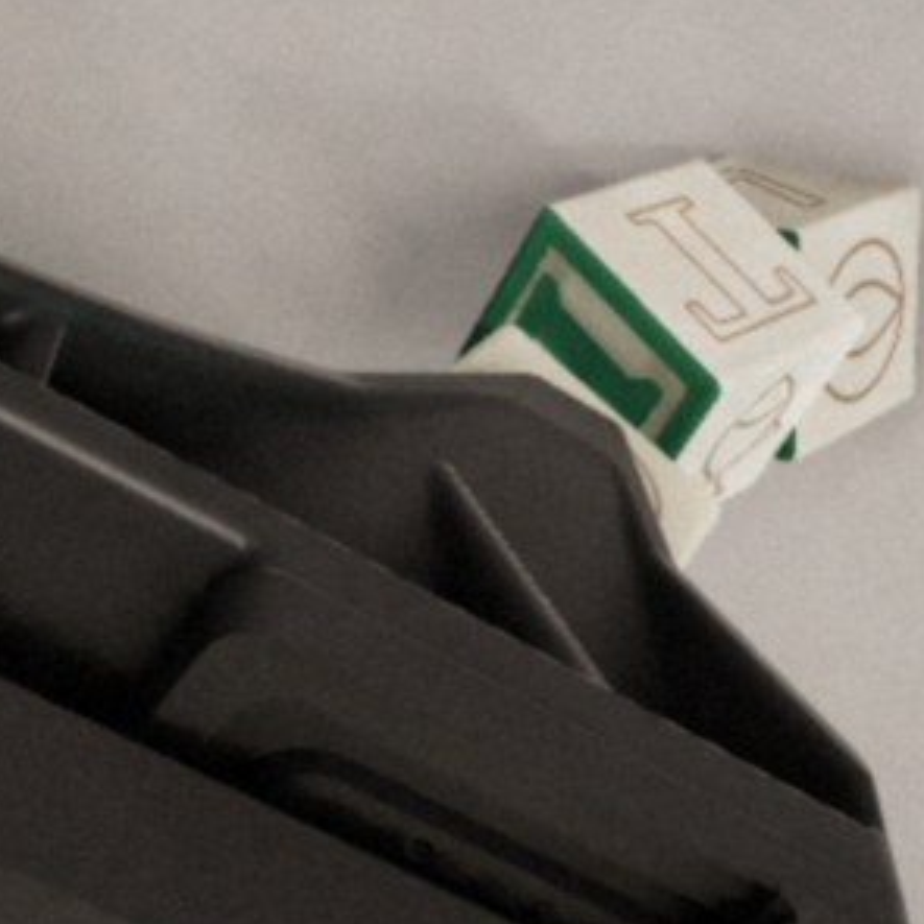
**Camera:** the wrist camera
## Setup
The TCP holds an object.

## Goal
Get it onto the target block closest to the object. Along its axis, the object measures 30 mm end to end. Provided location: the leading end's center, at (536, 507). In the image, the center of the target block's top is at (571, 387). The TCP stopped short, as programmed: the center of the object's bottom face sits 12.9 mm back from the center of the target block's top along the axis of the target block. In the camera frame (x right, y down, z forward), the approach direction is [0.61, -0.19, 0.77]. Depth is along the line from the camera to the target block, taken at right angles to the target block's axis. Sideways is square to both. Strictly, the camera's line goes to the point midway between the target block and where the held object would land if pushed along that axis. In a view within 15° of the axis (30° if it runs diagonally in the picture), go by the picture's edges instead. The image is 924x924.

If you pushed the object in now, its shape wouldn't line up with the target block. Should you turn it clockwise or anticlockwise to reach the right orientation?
Turn it anticlockwise.
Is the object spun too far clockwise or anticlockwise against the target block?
clockwise
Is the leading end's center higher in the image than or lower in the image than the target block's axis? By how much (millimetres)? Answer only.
Lower, 10.2 mm
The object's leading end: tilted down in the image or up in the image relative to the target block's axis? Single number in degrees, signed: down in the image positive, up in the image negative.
-9
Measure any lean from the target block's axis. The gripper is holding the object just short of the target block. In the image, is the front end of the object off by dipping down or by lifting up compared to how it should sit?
up
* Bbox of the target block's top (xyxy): [436, 200, 724, 570]
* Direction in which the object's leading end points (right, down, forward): [0.28, -0.19, 0.94]
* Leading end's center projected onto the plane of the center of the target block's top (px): (611, 470)
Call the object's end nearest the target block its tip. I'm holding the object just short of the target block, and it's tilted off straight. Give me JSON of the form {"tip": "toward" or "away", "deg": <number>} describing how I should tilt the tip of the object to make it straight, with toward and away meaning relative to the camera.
{"tip": "toward", "deg": 20}
